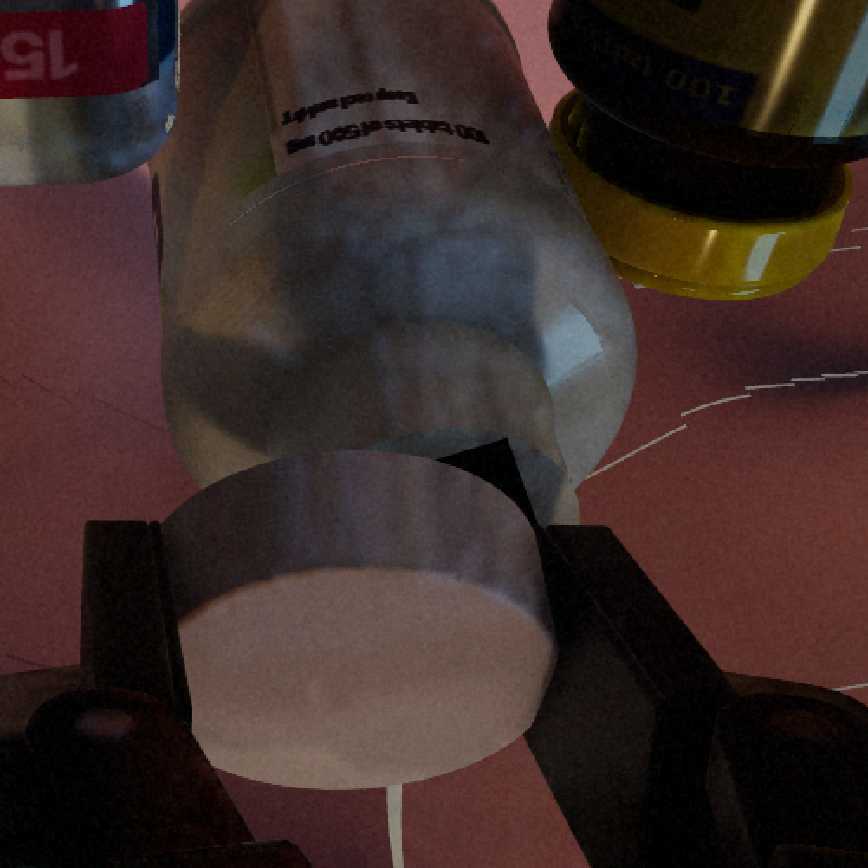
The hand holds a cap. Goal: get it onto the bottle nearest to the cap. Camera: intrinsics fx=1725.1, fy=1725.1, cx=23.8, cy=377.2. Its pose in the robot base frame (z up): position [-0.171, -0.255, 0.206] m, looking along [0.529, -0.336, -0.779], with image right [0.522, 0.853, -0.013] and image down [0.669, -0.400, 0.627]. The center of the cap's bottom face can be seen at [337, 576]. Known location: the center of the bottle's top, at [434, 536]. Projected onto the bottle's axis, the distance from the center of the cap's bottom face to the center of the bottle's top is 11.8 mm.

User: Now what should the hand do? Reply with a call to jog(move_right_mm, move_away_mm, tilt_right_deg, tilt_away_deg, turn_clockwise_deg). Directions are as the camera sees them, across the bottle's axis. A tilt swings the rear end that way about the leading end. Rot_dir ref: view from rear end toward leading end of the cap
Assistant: jog(10.3, 9.0, 4, -8, 0)
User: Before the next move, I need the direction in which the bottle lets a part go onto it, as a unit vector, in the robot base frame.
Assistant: [0.00, 0.00, -1.00]
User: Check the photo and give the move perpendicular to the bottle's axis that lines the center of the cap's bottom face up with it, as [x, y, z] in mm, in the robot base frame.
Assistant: [11.4, 7.5, 0.0]
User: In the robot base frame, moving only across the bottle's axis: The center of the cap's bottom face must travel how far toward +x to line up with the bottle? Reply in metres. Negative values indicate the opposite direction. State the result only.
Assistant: 0.0114
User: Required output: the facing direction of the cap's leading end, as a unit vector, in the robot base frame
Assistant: [-0.12, 0.10, -0.99]
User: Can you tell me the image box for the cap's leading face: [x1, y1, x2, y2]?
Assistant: [142, 451, 539, 681]
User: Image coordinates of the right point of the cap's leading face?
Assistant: [538, 549]
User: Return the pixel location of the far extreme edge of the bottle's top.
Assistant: [452, 632]
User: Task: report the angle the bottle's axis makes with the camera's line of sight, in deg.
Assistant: 45
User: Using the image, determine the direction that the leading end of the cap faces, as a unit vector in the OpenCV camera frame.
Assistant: [0.04, -0.74, 0.67]
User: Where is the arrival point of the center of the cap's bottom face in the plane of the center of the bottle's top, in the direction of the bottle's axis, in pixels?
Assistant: [322, 495]
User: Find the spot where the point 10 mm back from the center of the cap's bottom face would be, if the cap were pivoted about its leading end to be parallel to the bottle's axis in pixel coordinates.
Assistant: [351, 652]
